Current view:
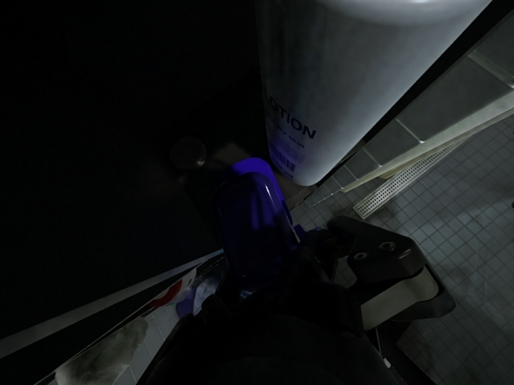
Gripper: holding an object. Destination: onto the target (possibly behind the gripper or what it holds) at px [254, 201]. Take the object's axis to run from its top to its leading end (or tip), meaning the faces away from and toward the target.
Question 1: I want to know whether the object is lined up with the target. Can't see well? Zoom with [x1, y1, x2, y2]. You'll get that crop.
[130, 155, 360, 385]
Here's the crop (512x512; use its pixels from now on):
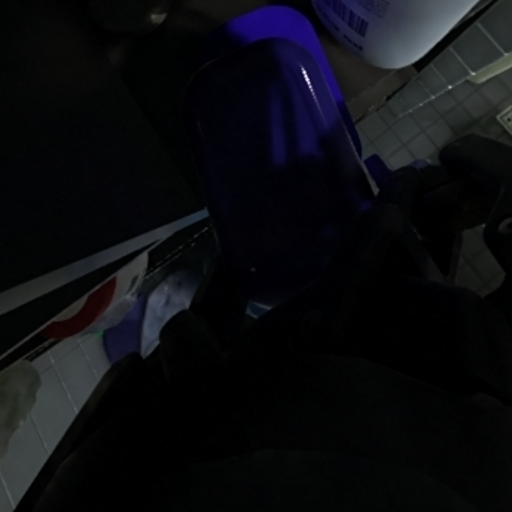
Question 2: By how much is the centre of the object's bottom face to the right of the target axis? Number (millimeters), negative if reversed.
3.7
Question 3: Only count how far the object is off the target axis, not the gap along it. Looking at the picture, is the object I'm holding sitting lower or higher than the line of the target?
lower
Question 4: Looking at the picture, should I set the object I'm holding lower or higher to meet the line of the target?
higher
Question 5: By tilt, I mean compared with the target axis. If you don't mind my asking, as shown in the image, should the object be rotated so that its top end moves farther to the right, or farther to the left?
Its top end should move 6° farther to the right.
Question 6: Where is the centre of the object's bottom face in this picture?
(274, 163)
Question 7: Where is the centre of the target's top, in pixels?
(276, 103)
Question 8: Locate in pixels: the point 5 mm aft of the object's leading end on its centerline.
(271, 163)
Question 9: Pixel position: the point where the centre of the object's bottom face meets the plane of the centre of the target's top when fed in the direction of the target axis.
(283, 162)
